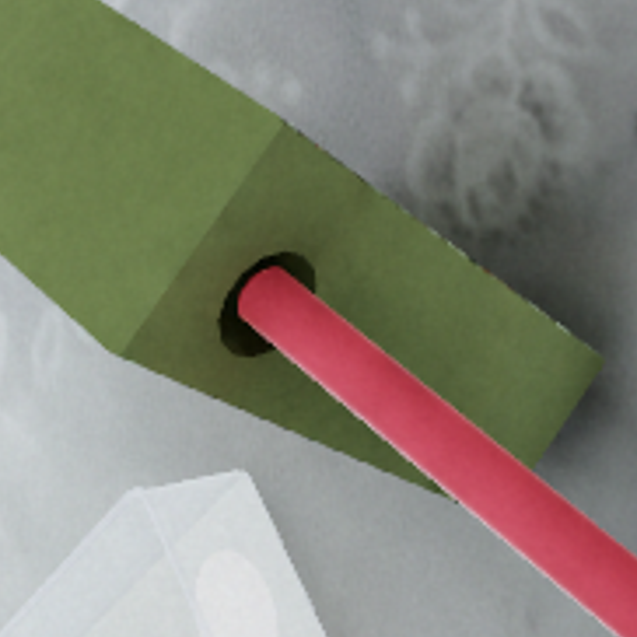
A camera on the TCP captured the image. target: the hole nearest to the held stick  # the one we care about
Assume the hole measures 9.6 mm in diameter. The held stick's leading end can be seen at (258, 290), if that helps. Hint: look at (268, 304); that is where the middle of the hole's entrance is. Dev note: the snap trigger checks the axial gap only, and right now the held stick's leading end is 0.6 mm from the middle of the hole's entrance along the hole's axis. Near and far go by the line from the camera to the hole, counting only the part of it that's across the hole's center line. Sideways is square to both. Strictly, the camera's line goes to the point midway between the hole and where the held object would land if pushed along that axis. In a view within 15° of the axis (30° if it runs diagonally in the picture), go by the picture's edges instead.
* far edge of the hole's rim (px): (298, 328)
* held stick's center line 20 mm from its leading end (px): (442, 443)
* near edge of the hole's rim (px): (236, 280)
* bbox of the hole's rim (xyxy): [218, 251, 316, 356]
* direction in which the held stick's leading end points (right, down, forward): [-0.74, -0.52, 0.43]
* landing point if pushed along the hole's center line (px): (253, 286)
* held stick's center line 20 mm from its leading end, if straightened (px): (430, 423)
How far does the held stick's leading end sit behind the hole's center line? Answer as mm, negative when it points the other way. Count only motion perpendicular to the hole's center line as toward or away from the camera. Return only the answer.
-3
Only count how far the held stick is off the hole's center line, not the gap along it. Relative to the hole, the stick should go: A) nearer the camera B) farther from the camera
B
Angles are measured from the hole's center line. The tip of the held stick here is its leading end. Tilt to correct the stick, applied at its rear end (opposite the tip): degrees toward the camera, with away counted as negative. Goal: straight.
9°
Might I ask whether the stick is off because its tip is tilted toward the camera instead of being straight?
Yes
